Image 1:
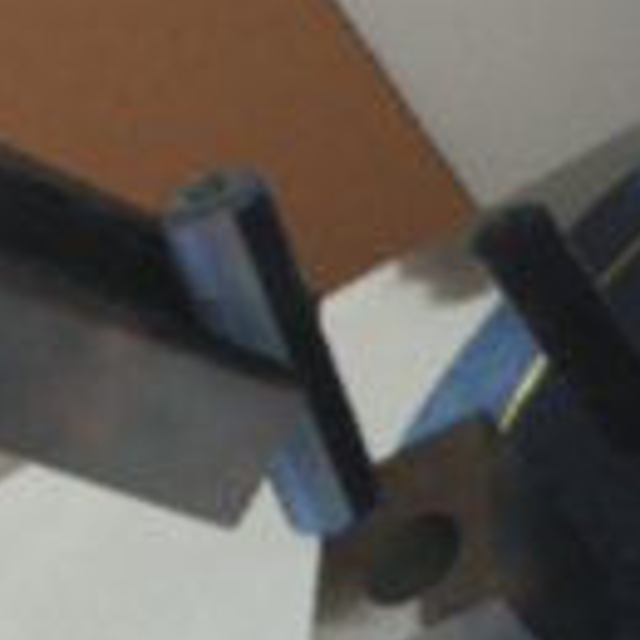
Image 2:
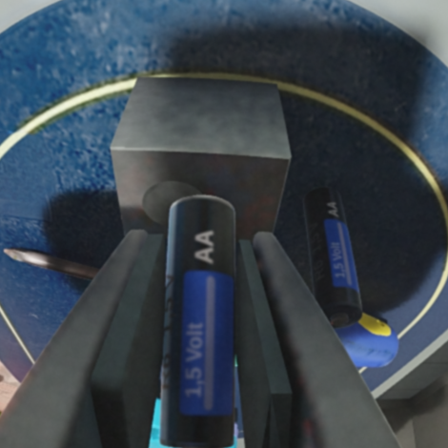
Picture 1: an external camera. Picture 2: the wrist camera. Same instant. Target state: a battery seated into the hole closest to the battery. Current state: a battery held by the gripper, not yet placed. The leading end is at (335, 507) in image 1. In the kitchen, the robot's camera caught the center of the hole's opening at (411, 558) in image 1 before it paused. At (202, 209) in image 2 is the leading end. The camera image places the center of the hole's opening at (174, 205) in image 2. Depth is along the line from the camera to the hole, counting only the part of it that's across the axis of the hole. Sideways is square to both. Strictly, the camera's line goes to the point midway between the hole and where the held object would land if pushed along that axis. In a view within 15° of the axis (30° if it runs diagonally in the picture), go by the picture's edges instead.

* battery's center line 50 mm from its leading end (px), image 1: (204, 183)
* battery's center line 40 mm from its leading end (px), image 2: (197, 399)
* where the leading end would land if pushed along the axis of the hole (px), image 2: (204, 184)

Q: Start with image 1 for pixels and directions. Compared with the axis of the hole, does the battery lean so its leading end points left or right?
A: left
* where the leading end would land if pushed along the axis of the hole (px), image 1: (368, 543)

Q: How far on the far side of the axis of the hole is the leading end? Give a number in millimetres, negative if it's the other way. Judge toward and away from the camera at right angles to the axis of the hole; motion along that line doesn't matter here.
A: +9.8
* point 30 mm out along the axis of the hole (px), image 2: (160, 311)
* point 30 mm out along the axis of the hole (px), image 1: (277, 406)
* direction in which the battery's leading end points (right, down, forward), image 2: [0.02, -0.95, 0.30]

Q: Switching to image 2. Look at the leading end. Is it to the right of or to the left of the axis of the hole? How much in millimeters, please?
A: right, 6.5 mm

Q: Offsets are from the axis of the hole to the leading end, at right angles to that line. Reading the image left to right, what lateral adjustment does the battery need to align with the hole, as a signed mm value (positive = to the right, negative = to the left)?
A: -6.5 mm
